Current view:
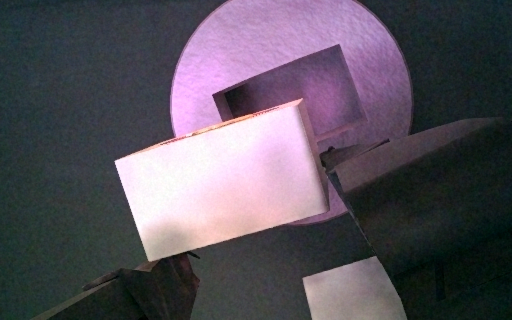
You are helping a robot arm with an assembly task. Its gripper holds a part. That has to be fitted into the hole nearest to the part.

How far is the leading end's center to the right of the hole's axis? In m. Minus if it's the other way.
-0.010
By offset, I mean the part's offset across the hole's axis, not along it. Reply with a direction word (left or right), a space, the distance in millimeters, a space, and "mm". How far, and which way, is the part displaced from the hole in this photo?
left 10 mm
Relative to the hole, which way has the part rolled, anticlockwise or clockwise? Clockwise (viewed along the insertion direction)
Clockwise
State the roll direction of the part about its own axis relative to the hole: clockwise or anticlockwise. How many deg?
Clockwise, 4 deg
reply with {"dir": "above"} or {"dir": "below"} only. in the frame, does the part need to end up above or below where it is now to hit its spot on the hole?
{"dir": "above"}
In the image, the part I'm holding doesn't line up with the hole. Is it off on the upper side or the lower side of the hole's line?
lower
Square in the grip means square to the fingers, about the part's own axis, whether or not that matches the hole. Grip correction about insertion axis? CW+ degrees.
-8°
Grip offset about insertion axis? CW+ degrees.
+8°
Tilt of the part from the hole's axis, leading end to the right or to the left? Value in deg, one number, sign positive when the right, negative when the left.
0
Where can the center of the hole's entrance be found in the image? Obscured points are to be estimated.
(289, 107)
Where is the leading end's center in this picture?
(244, 159)
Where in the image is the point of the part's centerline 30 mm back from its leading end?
(225, 179)
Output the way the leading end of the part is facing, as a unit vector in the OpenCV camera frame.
[0.11, -0.14, 0.98]
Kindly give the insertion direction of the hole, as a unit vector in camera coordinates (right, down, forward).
[0.11, -0.14, 0.98]
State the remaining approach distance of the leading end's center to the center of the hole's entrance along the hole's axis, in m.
Can't tell exactly when looking along the axis: probably 0.019 to 0.037 m. A look from the side would help.
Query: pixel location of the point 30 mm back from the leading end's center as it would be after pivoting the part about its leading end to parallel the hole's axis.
(225, 179)
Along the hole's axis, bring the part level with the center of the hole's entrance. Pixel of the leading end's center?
(257, 146)
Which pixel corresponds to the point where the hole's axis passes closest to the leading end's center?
(282, 113)
